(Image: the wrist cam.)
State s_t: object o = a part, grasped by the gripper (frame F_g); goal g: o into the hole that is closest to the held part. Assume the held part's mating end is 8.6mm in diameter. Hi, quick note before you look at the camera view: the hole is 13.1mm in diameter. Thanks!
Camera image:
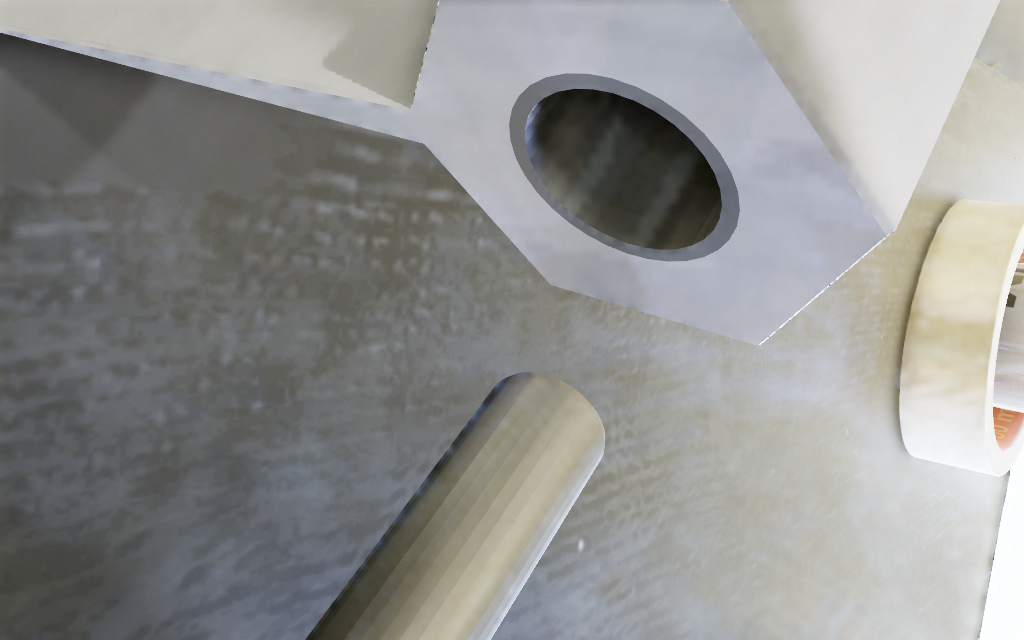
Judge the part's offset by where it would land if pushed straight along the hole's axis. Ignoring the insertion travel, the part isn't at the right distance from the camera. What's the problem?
It's too far from the camera.
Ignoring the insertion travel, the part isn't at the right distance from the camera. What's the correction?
Bring it closer to the camera.
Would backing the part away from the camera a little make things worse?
Yes
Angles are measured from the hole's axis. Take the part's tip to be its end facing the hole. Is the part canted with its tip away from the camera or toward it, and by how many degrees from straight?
Tip away from the camera, 13.2°
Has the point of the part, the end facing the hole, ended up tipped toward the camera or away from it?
Away from it
